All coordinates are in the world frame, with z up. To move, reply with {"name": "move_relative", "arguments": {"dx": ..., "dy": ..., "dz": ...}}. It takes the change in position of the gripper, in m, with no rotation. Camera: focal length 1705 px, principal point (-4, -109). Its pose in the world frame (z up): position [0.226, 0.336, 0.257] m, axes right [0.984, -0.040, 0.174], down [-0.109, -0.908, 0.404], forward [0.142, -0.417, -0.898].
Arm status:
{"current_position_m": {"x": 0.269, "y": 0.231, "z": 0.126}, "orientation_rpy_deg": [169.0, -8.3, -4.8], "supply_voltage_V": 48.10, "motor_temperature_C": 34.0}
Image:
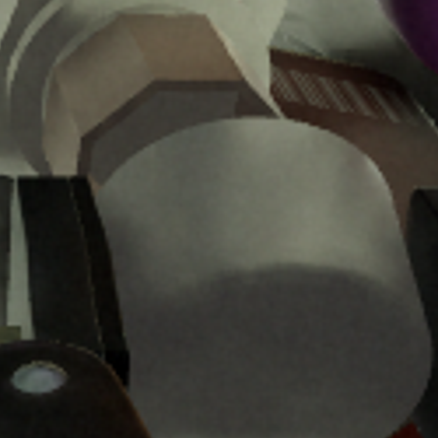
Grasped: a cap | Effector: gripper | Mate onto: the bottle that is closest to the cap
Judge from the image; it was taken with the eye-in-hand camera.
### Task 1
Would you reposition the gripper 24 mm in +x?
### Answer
{"name": "move_relative", "arguments": {"dx": 0.024, "dy": 0.000, "dz": 0.000}}
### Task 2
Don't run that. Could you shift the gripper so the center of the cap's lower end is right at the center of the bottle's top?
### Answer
{"name": "move_relative", "arguments": {"dx": -0.002, "dy": 0.000, "dz": -0.011}}
